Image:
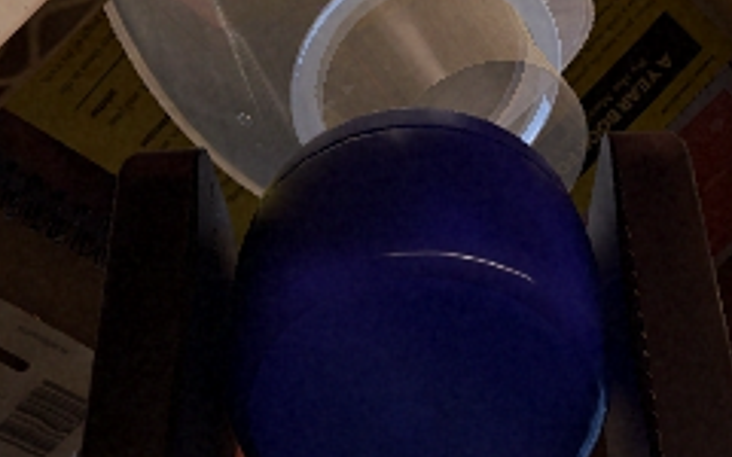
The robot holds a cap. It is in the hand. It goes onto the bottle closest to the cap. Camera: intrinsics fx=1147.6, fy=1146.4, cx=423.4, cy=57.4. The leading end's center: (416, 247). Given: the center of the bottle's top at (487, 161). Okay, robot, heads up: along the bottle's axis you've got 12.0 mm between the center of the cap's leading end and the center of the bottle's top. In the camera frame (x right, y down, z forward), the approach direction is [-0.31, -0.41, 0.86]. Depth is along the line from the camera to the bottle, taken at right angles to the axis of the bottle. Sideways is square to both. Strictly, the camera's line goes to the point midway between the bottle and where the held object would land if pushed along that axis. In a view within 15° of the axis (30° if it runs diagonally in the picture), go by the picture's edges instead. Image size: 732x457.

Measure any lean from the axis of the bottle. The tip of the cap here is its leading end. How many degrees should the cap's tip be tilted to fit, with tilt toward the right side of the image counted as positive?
-15°
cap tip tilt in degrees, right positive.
15
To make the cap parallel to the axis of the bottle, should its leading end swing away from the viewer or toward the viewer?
Toward
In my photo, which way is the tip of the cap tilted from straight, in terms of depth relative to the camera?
Away from the camera
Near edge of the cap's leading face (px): (335, 119)
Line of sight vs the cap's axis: 35 degrees
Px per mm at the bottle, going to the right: 9.6
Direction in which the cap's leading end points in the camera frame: [-0.02, -0.42, 0.91]
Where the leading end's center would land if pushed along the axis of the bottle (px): (379, 182)
